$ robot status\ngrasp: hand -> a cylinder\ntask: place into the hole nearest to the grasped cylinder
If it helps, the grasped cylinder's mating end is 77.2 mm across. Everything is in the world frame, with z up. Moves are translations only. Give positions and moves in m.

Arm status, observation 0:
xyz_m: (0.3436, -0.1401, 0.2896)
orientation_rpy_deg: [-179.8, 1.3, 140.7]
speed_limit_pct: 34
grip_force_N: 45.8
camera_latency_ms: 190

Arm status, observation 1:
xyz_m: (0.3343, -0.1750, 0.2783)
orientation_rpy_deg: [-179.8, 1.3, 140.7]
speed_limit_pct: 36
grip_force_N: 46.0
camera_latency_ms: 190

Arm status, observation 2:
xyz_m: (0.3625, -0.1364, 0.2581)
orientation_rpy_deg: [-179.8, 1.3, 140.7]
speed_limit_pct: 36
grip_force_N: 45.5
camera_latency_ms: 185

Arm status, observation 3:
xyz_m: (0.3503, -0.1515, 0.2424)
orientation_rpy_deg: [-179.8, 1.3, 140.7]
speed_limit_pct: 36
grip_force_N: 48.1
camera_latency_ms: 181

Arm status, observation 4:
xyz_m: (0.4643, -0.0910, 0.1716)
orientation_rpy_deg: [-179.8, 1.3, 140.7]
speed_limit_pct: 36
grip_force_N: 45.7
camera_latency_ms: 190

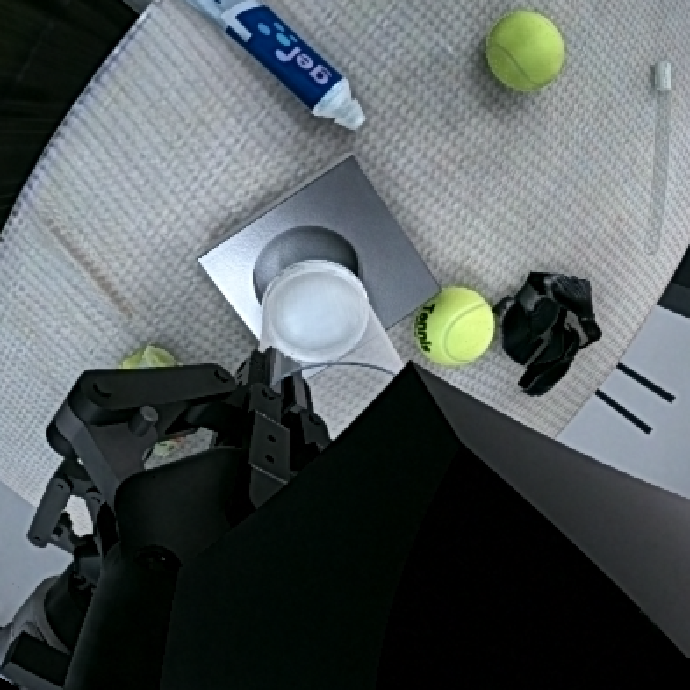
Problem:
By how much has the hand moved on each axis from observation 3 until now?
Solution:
(0.1140, 0.0605, -0.0708)
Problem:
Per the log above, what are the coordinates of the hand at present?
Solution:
(0.4643, -0.0910, 0.1716)
